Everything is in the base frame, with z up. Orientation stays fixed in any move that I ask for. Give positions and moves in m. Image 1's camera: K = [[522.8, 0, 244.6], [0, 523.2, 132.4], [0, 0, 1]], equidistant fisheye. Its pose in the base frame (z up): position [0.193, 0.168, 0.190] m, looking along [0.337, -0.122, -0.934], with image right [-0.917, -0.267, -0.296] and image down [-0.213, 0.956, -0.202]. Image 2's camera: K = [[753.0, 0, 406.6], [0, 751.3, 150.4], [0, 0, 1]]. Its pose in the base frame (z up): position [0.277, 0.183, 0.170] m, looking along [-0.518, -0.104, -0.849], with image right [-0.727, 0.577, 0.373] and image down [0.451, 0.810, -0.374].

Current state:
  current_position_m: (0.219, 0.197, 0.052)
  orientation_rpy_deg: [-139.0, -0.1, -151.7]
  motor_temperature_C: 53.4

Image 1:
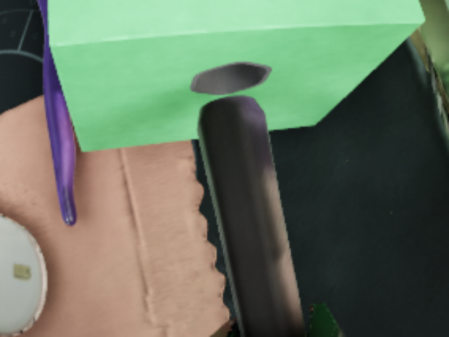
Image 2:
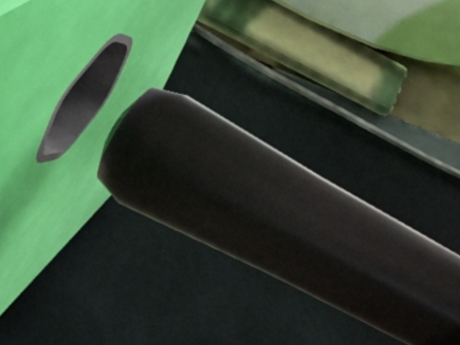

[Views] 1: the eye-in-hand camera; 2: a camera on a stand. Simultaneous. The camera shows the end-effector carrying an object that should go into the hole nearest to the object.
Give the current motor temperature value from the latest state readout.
53.4 C
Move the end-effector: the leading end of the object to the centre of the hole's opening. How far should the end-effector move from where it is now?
(0.001, -0.007, -0.001)
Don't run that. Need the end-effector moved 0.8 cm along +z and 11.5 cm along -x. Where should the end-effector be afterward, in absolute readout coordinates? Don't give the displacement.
(0.104, 0.197, 0.060)
